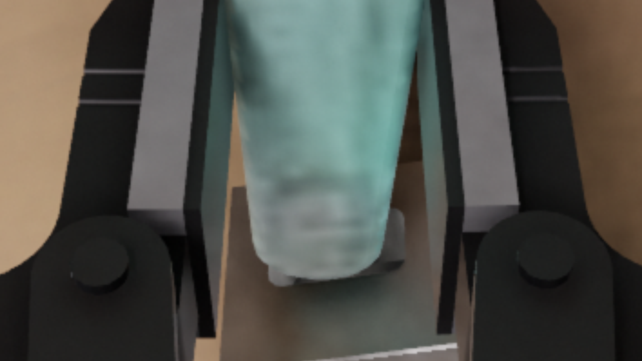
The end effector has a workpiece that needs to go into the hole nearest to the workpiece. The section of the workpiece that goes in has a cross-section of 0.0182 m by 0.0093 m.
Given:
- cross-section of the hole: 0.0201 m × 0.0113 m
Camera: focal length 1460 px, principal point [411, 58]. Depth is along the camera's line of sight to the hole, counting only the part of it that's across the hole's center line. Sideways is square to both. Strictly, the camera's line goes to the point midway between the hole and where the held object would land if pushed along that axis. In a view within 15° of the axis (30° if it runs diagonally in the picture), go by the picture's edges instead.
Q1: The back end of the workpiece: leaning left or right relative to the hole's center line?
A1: right
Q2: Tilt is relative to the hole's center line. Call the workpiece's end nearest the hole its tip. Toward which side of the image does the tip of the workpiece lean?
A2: Left
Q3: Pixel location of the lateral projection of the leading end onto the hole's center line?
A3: [331, 233]
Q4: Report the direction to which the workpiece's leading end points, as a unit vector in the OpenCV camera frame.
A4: [-0.06, 0.62, 0.78]
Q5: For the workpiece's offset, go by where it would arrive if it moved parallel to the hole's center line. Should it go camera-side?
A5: No.
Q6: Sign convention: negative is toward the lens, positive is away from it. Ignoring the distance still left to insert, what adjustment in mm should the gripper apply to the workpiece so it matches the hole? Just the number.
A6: 3
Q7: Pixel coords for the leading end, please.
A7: [319, 255]
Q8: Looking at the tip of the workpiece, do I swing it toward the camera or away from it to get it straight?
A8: Toward
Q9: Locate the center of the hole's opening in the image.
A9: [336, 246]
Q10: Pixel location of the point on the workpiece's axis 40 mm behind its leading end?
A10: [322, 83]
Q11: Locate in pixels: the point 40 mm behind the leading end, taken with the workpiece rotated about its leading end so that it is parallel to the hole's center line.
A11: [242, 70]
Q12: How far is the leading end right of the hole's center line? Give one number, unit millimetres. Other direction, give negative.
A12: -3
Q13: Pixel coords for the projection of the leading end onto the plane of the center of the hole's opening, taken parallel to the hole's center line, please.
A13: [324, 268]
